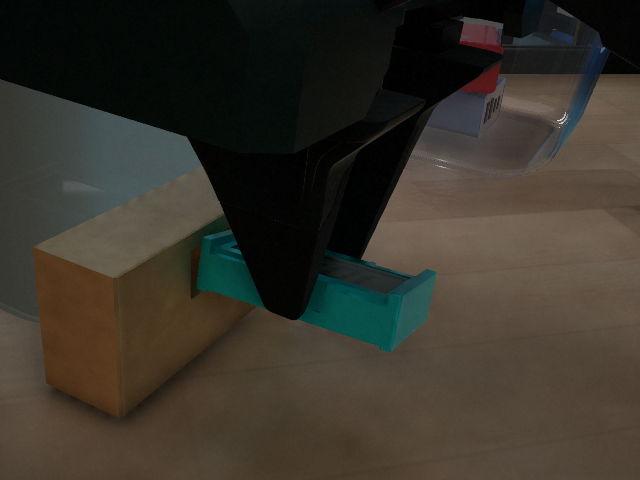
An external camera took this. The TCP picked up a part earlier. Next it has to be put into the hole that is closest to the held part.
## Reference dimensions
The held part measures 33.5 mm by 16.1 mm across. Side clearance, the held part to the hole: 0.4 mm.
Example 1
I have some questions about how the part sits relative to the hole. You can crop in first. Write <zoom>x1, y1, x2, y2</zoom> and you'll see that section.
<zoom>150, 90, 460, 400</zoom>
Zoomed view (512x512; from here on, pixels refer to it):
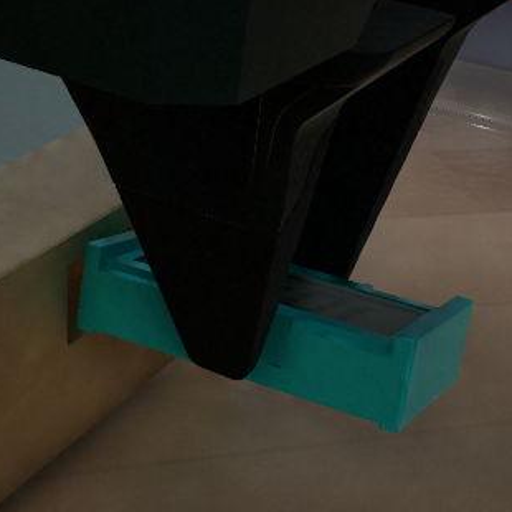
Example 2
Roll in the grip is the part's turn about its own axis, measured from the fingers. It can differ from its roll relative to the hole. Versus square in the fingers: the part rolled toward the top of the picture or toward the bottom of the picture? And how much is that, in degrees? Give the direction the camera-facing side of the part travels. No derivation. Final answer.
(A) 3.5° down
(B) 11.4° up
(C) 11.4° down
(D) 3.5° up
B
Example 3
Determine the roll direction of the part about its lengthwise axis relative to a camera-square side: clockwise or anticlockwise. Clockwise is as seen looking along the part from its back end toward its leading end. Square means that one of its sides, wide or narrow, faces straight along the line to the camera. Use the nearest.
anticlockwise
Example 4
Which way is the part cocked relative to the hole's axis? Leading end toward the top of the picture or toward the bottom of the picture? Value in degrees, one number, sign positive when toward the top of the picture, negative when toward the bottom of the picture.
-1.8
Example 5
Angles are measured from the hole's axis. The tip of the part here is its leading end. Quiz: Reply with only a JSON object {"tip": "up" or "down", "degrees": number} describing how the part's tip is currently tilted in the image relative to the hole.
{"tip": "down", "degrees": 1.8}
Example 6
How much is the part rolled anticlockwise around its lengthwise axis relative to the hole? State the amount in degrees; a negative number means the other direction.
-13.4
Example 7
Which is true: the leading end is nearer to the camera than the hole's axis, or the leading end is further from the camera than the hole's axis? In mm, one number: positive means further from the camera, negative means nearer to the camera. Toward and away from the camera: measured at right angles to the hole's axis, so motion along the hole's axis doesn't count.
-1
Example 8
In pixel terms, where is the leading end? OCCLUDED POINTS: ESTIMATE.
(129, 269)
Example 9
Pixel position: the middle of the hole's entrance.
(121, 270)
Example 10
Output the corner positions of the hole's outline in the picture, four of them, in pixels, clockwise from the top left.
(67, 265), (171, 200), (167, 275), (66, 347)
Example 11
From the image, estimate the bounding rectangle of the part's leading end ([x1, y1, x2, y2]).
[73, 217, 179, 328]
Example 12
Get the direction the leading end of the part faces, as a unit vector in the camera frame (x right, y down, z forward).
[-0.89, -0.25, 0.38]
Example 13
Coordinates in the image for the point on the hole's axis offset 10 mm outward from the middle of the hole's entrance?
(165, 286)
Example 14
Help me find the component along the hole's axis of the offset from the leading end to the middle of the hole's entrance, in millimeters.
2
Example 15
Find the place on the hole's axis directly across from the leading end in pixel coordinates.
(129, 273)
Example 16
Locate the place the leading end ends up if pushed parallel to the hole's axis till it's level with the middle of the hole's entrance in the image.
(121, 266)
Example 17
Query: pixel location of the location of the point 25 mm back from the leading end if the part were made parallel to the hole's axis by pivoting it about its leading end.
(244, 309)
